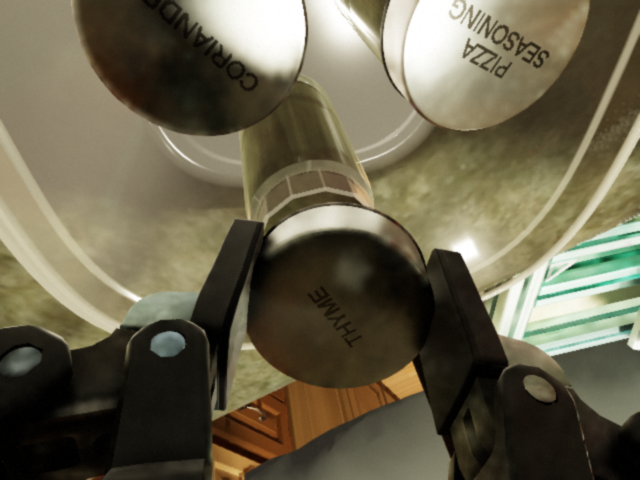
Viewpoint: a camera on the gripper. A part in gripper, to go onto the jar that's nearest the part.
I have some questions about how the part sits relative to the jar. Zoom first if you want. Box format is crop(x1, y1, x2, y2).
crop(150, 100, 440, 390)
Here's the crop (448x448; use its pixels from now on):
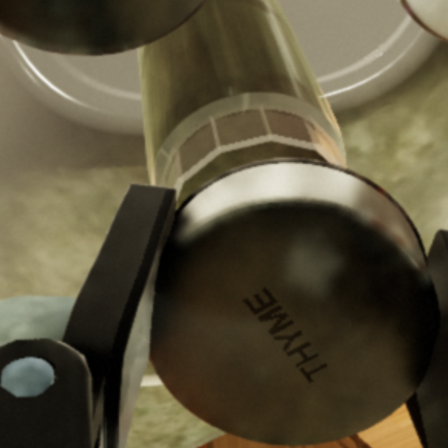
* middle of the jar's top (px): [260, 216]
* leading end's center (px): [289, 284]
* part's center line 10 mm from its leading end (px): [289, 319]
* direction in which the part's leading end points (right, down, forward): [0.05, -0.42, 0.91]
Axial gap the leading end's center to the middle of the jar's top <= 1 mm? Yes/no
no
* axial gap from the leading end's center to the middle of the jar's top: 22.5 mm
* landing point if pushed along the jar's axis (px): [264, 198]
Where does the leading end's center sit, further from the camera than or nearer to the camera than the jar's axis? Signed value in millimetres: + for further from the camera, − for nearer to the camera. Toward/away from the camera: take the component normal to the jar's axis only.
-4.2
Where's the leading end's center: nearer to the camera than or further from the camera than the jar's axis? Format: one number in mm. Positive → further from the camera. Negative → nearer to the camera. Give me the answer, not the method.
-4.2
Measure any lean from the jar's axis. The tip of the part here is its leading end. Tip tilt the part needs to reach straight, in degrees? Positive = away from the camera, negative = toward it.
-19°
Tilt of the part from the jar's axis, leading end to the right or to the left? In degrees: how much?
right, 9°
